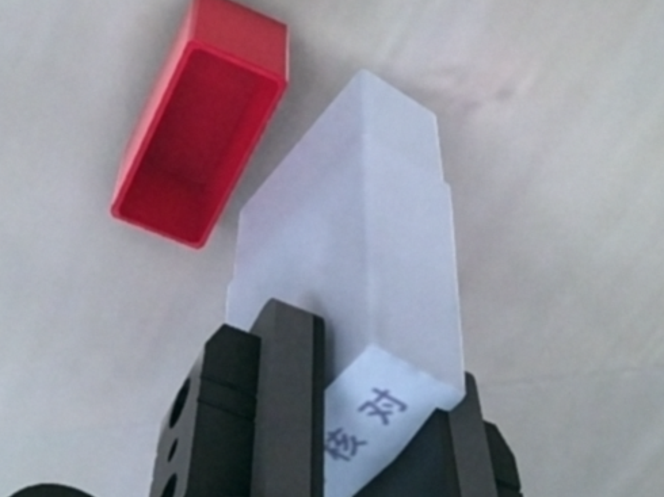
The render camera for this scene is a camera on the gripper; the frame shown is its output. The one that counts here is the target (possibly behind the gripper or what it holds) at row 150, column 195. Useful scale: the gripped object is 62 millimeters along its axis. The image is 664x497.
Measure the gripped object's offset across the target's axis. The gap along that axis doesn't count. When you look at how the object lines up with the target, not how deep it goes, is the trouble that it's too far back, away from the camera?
No

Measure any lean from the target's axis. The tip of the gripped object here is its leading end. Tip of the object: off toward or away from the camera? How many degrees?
Toward, 4°

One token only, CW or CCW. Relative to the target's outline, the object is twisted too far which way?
CW

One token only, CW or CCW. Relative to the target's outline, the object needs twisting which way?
CCW

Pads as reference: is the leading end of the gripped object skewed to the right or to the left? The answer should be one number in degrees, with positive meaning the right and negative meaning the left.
-1

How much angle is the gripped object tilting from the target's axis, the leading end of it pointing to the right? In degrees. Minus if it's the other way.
1

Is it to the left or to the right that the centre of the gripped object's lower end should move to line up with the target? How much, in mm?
23 mm left

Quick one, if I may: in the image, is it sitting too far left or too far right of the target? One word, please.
right

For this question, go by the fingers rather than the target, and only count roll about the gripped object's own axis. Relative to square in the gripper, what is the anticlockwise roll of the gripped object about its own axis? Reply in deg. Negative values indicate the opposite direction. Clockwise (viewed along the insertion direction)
-10

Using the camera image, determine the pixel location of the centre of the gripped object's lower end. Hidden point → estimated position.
(334, 166)

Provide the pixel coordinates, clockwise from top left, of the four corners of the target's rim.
(193, 44), (282, 82), (198, 246), (115, 214)

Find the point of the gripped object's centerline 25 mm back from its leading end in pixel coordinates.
(334, 262)

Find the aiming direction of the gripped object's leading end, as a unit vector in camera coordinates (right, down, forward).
[0.03, -0.64, 0.77]

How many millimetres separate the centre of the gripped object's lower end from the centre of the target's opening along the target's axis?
7 mm

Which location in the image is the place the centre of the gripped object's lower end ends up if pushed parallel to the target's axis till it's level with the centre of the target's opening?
(333, 146)

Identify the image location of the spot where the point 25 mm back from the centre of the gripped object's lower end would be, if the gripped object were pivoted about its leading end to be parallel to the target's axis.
(339, 252)
